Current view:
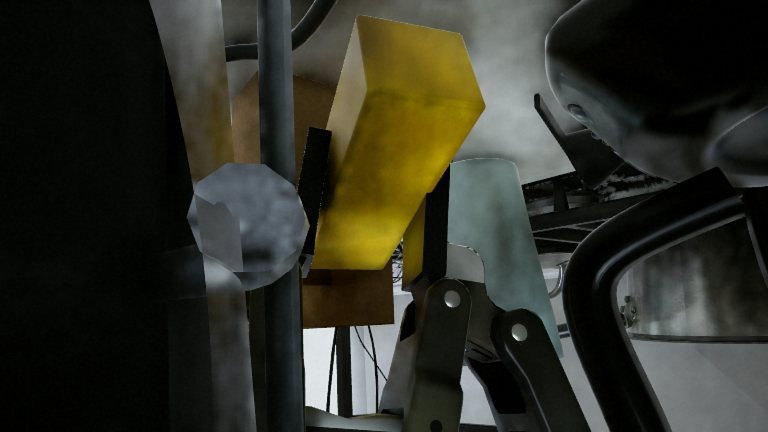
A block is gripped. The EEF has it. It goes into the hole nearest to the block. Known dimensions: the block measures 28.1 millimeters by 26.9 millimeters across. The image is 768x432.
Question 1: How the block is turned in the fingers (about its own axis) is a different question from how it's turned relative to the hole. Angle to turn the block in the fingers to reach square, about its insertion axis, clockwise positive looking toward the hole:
+10°
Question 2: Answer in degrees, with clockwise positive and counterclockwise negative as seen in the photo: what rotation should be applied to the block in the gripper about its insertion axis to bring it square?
+10°
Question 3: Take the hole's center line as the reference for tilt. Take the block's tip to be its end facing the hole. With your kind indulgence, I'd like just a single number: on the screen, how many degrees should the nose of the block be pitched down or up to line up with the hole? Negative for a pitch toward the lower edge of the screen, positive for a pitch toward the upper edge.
+25°
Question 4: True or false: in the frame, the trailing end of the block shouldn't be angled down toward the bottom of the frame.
False
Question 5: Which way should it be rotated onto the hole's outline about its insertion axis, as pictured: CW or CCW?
CCW
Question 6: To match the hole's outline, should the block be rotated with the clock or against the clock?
against
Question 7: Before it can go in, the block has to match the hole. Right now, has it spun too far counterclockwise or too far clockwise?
clockwise
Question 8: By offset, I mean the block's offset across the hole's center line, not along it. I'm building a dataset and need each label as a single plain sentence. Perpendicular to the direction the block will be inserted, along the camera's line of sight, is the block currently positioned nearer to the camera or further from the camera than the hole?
It is positioned further from the camera.
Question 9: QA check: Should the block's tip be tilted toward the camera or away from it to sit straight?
The tip should be tilted 10° toward the camera.
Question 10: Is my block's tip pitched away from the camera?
Yes.
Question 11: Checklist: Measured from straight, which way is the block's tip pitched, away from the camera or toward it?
The tip is pitched 10° away from the camera.
